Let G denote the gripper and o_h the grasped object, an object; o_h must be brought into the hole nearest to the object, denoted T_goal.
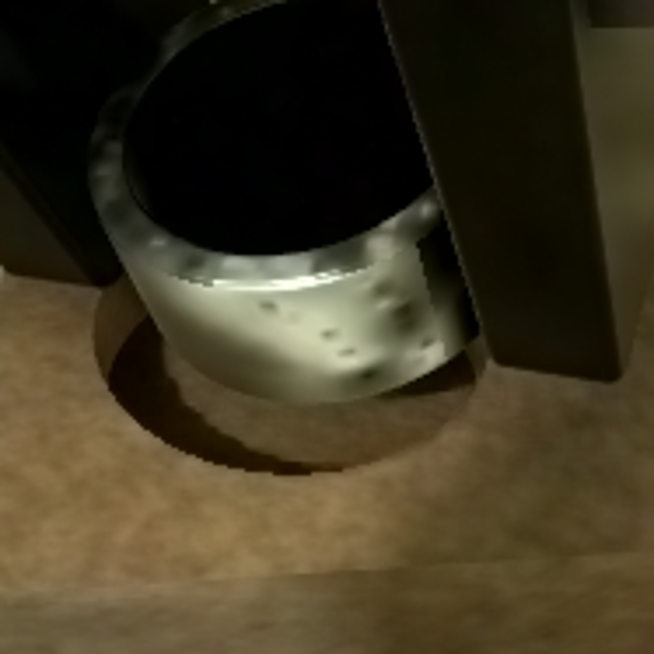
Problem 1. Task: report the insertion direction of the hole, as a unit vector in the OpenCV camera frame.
[-0.05, 0.67, 0.74]

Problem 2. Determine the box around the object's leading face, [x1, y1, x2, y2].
[148, 101, 532, 407]

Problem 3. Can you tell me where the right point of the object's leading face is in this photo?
(532, 216)

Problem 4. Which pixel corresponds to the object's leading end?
(336, 242)

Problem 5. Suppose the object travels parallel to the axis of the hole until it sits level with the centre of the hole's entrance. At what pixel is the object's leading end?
(335, 297)

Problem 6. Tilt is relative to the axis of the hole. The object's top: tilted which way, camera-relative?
Toward the camera.

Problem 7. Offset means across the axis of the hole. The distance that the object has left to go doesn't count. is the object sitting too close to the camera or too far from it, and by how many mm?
too far from the camera, 2 mm

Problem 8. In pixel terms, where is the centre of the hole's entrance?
(293, 320)

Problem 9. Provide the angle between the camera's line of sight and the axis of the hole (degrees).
45°

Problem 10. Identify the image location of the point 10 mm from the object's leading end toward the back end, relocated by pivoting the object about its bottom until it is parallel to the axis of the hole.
(341, 106)

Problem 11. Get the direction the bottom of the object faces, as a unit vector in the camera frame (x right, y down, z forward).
[0.19, 0.55, 0.82]

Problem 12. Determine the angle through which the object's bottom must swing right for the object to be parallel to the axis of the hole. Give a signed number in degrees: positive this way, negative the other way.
-14

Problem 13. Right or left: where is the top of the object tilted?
left

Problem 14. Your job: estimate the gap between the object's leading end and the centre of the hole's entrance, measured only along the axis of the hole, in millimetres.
5 mm

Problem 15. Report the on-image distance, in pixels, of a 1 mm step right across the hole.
16.1
